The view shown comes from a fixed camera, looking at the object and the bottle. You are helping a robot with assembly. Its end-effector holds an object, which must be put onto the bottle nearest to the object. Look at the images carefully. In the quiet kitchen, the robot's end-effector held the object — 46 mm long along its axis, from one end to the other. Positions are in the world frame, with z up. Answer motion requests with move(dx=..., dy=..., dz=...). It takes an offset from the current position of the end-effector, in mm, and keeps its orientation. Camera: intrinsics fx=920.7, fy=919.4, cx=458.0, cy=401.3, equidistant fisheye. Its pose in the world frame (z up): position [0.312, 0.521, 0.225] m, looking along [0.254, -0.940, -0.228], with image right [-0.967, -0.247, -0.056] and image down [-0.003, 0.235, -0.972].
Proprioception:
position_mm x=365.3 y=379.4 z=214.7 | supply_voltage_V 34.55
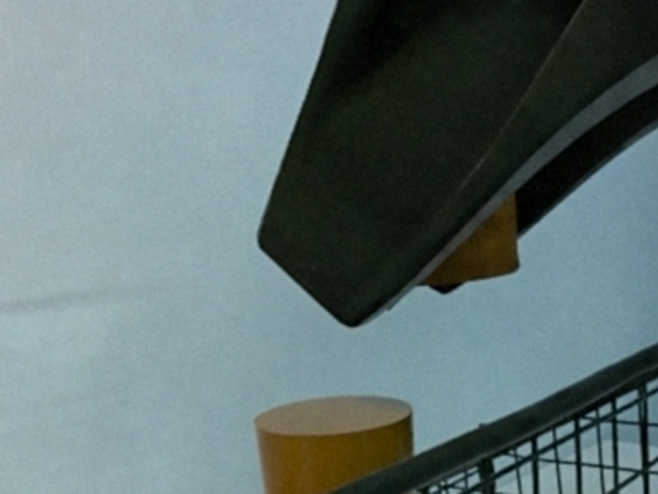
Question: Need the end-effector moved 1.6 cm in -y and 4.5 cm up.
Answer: move(dx=0.0, dy=-16.0, dz=45.0)
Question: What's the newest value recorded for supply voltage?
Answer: 34.55 V
